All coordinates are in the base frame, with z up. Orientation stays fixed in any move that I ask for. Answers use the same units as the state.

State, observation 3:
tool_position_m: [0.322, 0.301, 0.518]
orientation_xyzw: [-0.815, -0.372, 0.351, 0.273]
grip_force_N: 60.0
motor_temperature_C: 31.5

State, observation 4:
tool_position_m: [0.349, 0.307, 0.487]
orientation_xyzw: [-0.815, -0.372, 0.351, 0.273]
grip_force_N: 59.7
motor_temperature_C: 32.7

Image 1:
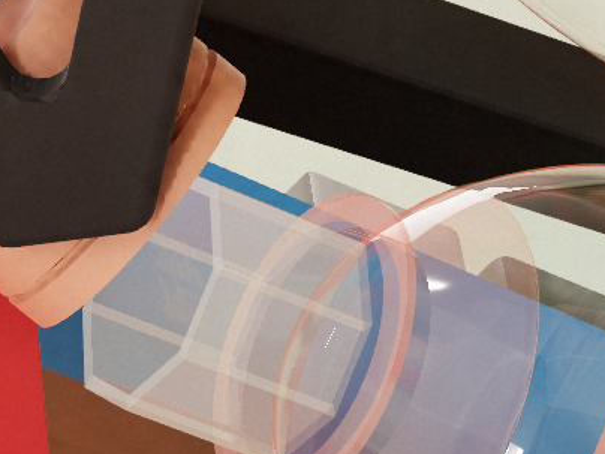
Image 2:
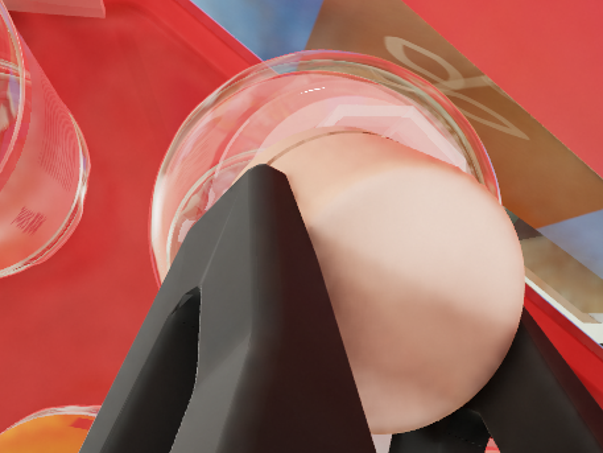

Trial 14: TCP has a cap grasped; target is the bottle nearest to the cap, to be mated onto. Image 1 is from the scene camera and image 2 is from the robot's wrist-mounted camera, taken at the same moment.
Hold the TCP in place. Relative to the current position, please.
[0.000, 0.000, 0.000]
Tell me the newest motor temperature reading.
32.7 C
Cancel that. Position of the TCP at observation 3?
[0.322, 0.301, 0.518]
